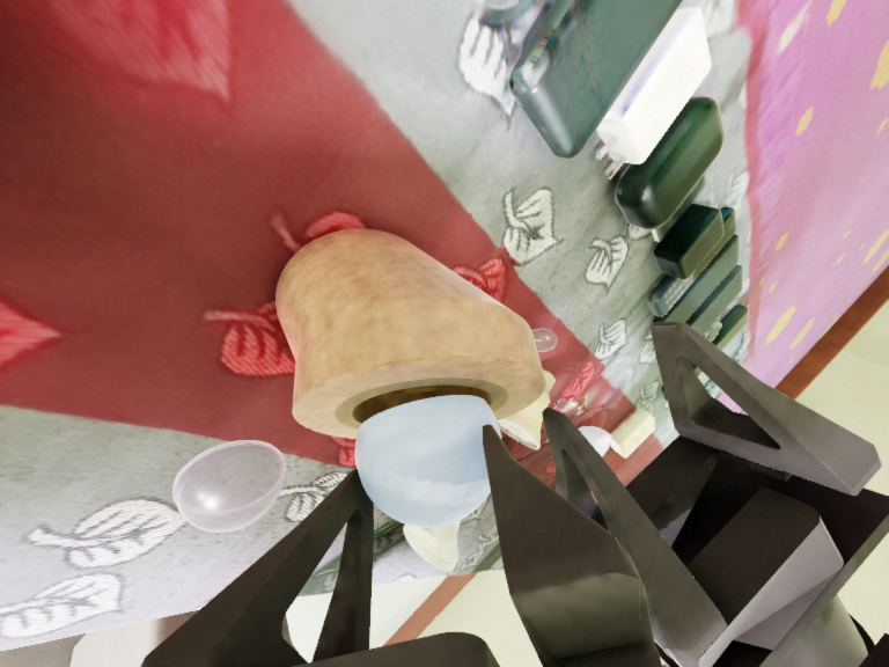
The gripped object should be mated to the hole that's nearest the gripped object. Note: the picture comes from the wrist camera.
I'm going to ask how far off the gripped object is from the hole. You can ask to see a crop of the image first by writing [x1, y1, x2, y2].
[300, 290, 580, 570]
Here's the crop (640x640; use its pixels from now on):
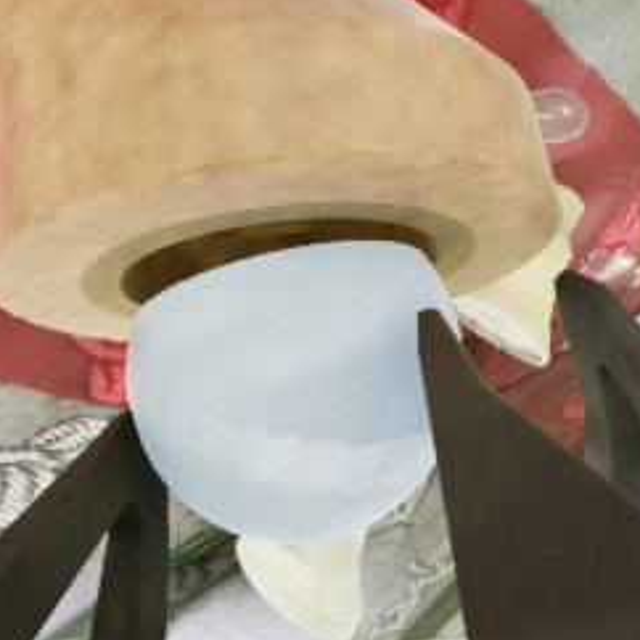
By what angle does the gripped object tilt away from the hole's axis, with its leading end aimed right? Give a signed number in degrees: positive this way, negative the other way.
-6
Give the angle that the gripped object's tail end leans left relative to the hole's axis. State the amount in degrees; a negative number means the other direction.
-6
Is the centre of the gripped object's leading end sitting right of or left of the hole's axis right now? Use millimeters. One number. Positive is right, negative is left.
-0.3
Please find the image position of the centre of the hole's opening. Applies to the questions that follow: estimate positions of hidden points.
(283, 275)
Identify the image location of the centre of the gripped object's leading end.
(284, 295)
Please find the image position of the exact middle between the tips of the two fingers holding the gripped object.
(287, 386)
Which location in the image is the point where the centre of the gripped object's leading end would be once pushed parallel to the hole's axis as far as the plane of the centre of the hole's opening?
(282, 274)
